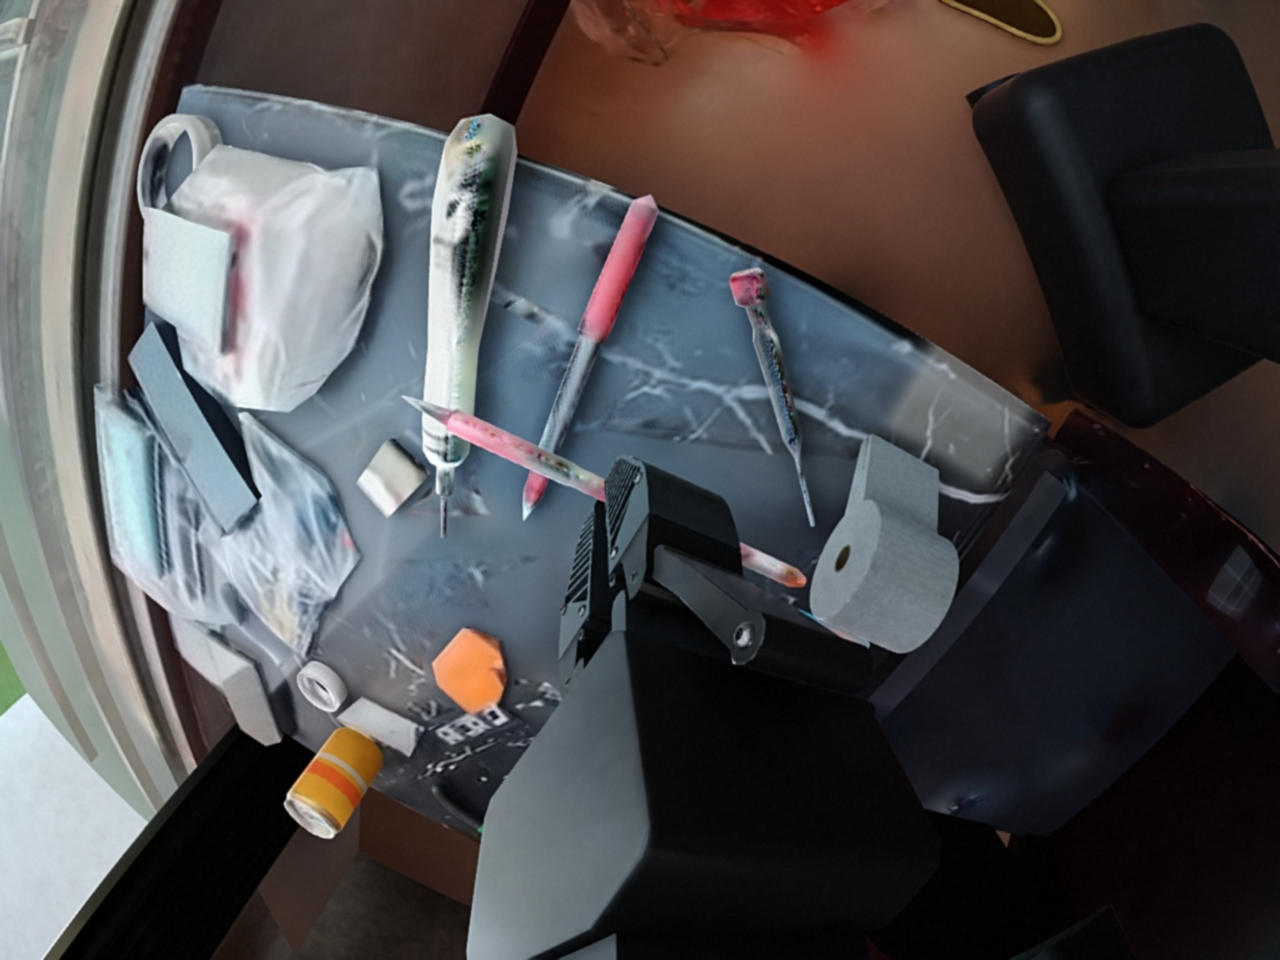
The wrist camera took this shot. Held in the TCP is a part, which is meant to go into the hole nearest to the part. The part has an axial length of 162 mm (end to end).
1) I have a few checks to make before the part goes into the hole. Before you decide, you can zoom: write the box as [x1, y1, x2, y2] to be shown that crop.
[720, 540, 900, 720]
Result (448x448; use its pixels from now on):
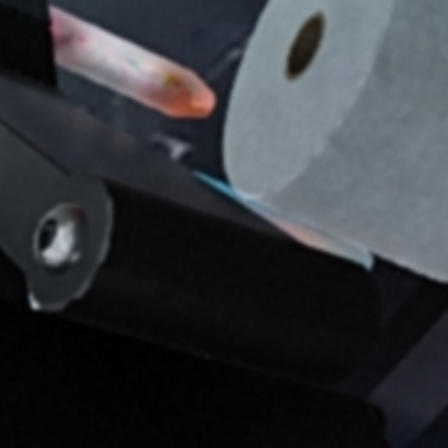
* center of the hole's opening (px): x=304, y=46
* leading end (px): x=207, y=104
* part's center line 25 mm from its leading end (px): x=73, y=44
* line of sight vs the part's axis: 61°
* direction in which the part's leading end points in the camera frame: [0.89, 0.42, 0.17]
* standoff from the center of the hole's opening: 13.5 mm
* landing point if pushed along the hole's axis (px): x=279, y=137
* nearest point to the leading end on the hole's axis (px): x=234, y=13
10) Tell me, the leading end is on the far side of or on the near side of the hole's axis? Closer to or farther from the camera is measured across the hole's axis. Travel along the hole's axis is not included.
near side
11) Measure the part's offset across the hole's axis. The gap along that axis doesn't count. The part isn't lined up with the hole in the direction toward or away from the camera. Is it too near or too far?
Too near
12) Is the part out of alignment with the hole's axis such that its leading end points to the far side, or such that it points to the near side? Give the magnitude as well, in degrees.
far side, 10°
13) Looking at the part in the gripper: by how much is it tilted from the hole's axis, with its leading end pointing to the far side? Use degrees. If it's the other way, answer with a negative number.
10
